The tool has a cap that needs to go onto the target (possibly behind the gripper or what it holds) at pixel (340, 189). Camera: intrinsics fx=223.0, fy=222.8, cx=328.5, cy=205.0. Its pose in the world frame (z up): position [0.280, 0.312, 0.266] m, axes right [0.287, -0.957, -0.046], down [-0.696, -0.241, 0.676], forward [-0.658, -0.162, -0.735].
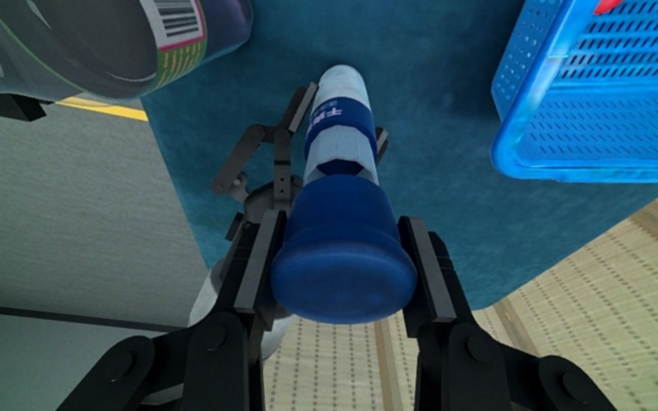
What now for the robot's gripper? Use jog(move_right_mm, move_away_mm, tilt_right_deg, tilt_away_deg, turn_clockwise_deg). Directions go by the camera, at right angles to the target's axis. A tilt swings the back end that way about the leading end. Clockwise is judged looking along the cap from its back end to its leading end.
jog(-0.5, 0.0, -1, 2, 0)
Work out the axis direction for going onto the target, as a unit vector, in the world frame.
[0.00, 0.00, -1.00]
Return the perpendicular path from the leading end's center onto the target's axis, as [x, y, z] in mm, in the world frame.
[-0.2, 0.5, 0.0]
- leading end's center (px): [340, 216]
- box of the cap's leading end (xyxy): [290, 174, 391, 247]
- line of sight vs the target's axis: 38°
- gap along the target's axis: 19.5 mm
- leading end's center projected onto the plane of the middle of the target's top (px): [341, 189]
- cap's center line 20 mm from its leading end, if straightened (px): [340, 253]
